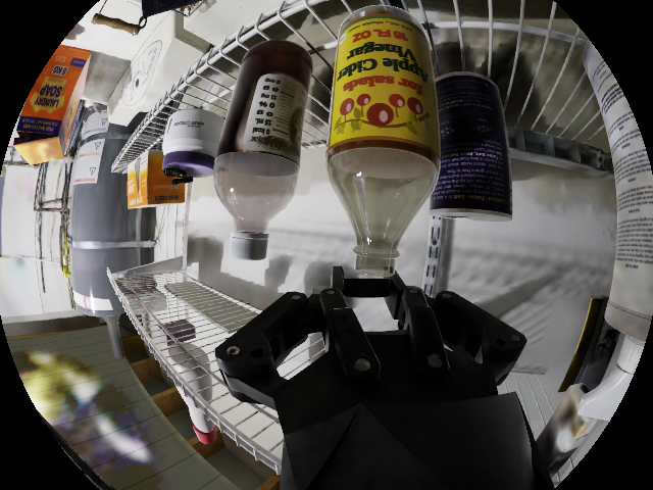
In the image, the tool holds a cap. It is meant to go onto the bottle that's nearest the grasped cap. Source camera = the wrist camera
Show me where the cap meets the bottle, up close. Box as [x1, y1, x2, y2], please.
[310, 230, 420, 340]
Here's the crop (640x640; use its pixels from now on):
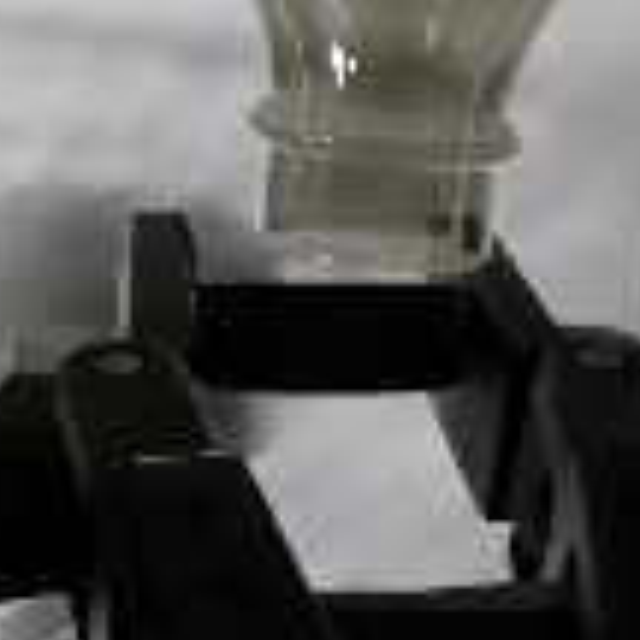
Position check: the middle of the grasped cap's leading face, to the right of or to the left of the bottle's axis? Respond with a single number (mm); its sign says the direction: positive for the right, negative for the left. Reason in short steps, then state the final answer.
Leading end at (330, 284), bottle at (371, 250)
Gap along the axis ≈ 6.2 mm
Pushed straight on, it lands at (336, 230)
Its miss has a component of 36.5 px to the left
Scale that way ≈ 9.24 px/mm
Offset = 36.5 / 9.24 = 4.0 mm
So: -4.0
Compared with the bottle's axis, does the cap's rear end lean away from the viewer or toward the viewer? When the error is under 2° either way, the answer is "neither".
toward
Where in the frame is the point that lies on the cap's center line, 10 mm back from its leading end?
(329, 373)
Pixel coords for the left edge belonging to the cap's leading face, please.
(196, 284)
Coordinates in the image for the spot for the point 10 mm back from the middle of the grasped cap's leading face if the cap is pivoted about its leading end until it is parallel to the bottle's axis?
(319, 370)
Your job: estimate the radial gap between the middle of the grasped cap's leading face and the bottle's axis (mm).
11.0
